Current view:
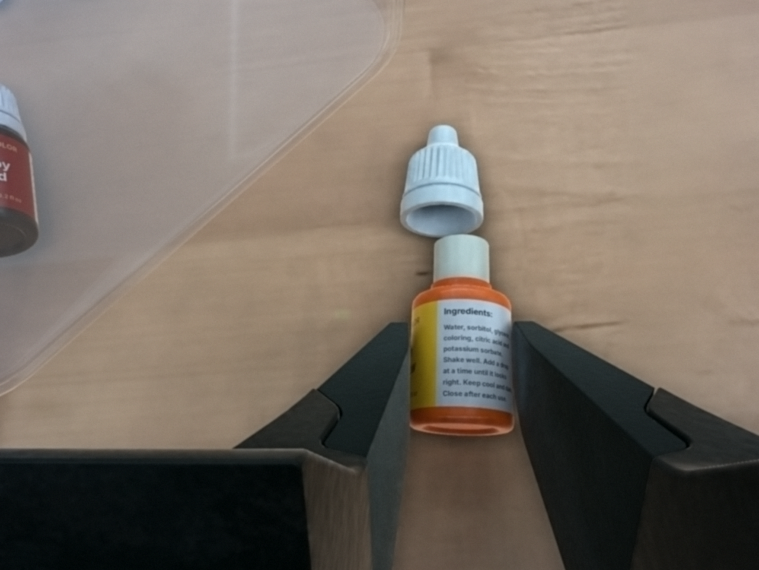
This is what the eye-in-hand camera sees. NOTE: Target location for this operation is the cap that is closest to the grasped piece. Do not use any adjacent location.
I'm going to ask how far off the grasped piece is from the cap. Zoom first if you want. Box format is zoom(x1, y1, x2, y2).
zoom(290, 170, 610, 490)
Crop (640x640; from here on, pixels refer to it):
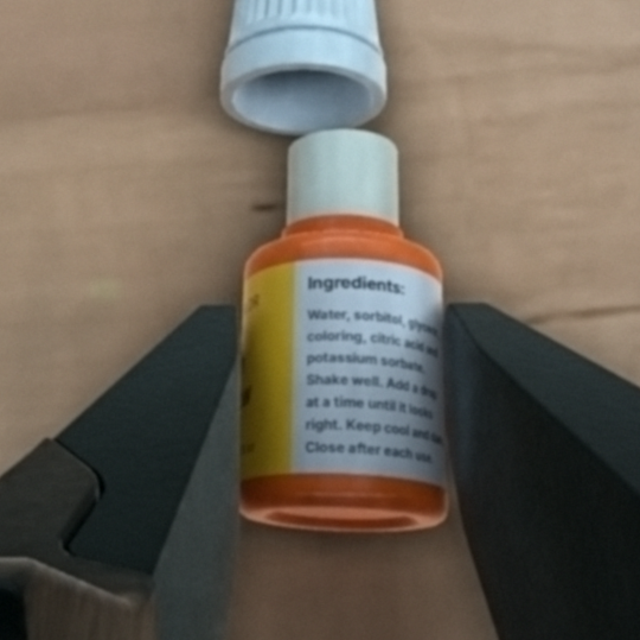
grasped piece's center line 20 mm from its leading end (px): (341, 346)
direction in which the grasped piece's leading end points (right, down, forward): [0.05, -0.94, 0.35]
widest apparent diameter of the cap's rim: 140 px
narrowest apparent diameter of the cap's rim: 61 px
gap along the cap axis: 6.5 mm
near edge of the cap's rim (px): (301, 69)
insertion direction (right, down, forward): [0.05, -0.94, 0.33]
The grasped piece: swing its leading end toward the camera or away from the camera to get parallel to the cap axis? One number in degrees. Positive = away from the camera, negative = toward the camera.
-1
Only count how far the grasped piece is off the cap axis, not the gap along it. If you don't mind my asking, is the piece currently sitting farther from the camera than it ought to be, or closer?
closer
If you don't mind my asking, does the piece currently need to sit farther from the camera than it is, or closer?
farther
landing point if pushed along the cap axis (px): (342, 94)
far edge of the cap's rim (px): (303, 130)
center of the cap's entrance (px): (302, 101)
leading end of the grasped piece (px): (342, 152)
